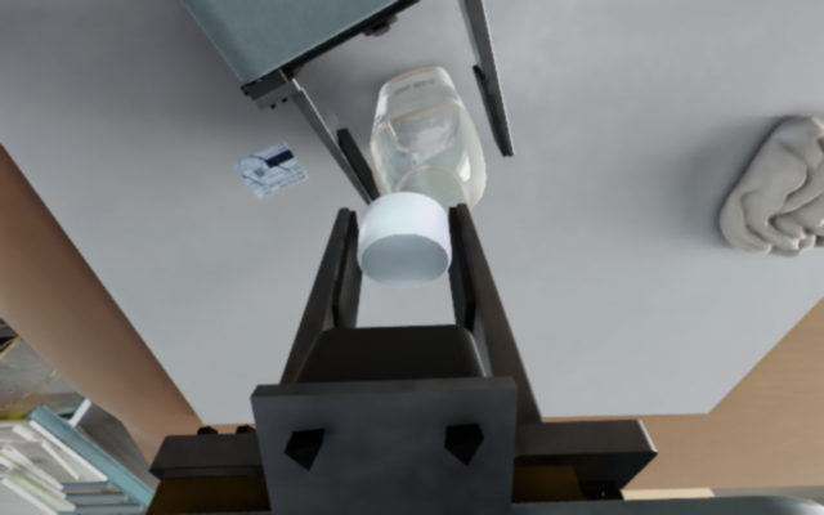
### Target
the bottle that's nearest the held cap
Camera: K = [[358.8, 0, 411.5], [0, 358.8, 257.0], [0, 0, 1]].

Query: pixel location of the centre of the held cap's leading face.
[404, 225]
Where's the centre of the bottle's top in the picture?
[434, 223]
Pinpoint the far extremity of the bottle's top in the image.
[435, 251]
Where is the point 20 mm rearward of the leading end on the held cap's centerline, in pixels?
[404, 262]
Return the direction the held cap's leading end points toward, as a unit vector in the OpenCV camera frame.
[-0.02, -0.78, 0.63]
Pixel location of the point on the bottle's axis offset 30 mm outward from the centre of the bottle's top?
[439, 264]
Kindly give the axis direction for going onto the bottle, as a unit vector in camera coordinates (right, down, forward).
[-0.02, -0.62, 0.79]
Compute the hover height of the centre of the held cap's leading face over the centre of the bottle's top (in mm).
9.4 mm
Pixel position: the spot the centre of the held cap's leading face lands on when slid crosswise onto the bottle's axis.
[435, 234]
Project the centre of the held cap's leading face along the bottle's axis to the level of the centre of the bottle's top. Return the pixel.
[404, 214]
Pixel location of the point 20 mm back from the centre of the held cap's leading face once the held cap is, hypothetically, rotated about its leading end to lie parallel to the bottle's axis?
[404, 254]
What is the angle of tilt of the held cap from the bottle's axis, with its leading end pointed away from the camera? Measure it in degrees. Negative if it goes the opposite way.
-13
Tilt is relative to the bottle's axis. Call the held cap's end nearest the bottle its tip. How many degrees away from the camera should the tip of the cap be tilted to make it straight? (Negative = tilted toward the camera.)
13°
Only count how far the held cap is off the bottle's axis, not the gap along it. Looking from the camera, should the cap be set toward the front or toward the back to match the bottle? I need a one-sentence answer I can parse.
It should be set toward the back.
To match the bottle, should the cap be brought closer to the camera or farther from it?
Farther
